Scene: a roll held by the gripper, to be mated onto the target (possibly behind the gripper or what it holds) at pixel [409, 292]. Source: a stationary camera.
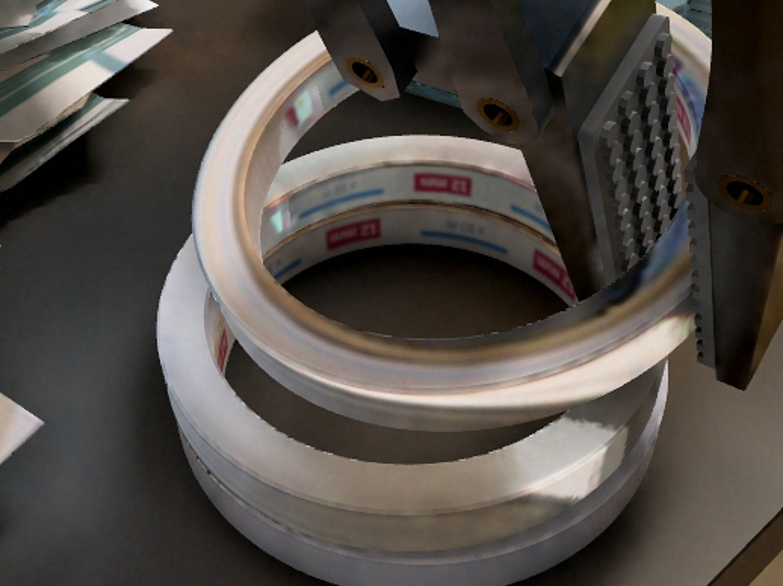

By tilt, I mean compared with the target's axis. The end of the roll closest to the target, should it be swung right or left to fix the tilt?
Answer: It should be swung left.
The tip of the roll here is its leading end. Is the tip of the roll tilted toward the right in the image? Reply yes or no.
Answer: yes
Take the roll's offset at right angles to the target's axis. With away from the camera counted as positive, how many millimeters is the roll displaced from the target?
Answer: 6 mm
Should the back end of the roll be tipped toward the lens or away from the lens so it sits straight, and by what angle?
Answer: Away from the lens, 6°
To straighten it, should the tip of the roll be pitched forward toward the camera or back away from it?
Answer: The tip should be pitched forward toward the camera.
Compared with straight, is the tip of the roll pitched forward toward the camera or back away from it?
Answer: The tip is pitched back away from the camera.
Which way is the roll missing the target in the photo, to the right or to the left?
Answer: It's missing it to the right.
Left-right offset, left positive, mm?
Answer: -10 mm
